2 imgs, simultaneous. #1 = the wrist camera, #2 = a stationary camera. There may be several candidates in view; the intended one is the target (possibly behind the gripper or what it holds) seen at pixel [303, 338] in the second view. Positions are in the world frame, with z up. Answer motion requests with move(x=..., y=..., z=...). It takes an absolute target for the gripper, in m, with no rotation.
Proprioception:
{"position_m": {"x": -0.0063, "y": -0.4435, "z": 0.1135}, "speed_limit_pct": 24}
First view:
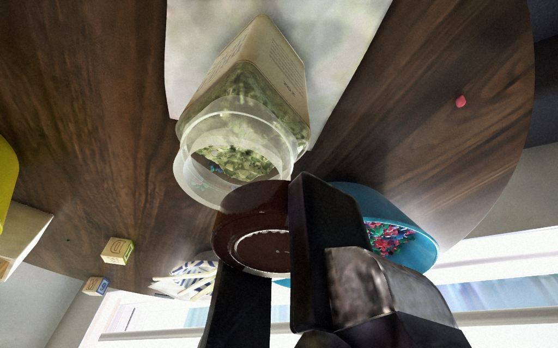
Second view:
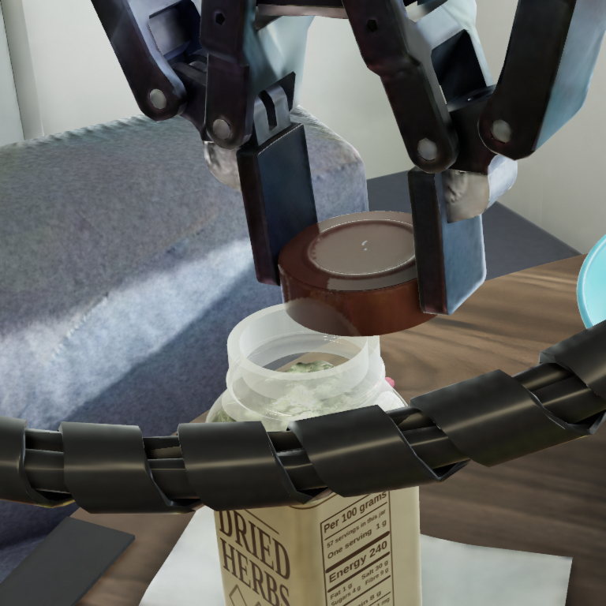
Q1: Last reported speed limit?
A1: 24%
